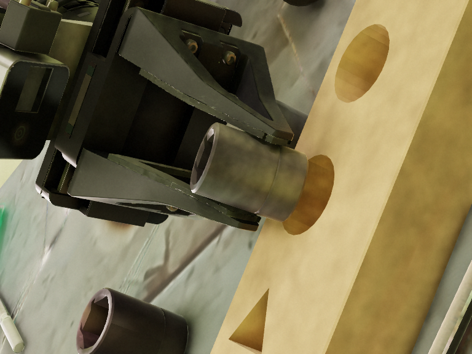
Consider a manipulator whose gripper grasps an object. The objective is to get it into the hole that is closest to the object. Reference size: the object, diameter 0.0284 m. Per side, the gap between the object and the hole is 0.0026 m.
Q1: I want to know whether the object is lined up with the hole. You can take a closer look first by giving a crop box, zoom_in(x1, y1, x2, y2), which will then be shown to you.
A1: zoom_in(190, 110, 390, 310)
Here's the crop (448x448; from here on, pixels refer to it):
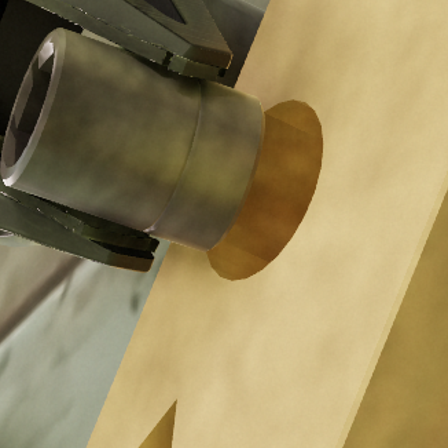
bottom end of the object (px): (233, 176)
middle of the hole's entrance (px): (262, 189)
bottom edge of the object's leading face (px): (205, 253)
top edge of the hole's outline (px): (303, 101)
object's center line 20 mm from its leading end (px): (127, 139)
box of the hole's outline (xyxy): [204, 99, 323, 280]
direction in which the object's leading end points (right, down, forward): [0.92, 0.32, 0.22]
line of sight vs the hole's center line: 60 deg
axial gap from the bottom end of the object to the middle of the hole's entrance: 6.3 mm
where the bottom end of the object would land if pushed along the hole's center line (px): (262, 189)

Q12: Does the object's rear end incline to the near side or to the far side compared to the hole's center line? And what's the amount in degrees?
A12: 14 deg to the far side

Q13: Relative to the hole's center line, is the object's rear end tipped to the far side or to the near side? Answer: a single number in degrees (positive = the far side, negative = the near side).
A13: 14

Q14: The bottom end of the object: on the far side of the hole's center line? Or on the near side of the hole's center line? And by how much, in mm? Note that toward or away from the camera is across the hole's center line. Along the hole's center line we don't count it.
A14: 0.3 mm to the far side

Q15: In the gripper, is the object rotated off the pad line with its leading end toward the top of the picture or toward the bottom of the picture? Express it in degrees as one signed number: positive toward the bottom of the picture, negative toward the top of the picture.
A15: 0

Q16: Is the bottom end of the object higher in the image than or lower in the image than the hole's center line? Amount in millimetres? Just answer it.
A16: 0.0 mm

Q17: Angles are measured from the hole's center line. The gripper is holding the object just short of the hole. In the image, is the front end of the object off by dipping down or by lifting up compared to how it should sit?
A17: up
